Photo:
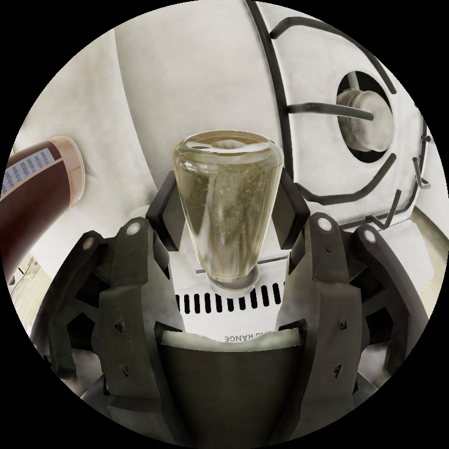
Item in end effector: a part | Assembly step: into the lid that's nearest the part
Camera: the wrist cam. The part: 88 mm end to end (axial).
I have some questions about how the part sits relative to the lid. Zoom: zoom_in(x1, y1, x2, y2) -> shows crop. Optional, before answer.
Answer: zoom_in(80, 100, 310, 330)
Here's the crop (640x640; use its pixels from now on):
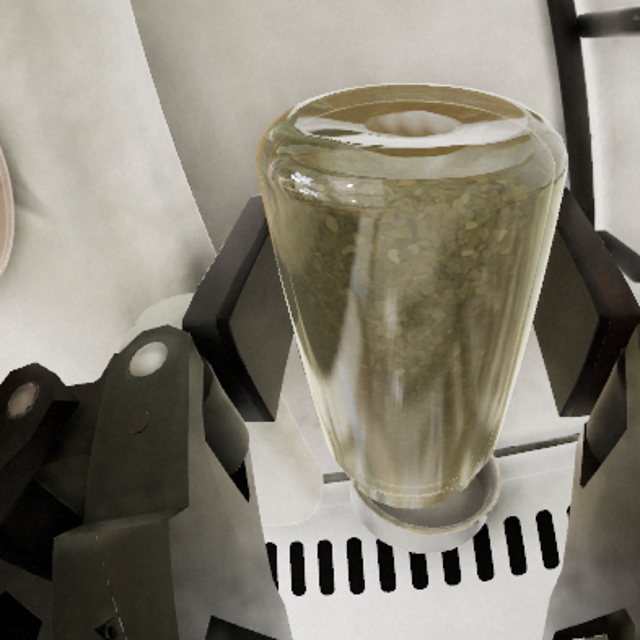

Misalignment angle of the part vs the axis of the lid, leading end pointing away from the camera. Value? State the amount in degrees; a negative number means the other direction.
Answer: 13

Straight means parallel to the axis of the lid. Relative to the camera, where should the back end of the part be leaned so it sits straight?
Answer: Away from the camera

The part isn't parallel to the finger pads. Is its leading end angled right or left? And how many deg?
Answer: 1° left

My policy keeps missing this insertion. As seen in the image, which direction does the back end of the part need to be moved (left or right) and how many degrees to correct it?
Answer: Right, 5 degrees

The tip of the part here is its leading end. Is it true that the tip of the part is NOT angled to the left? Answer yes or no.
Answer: yes
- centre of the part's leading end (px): [411, 442]
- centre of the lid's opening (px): [427, 468]
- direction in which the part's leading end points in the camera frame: [0.01, 0.68, 0.73]
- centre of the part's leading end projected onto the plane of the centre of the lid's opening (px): [406, 466]
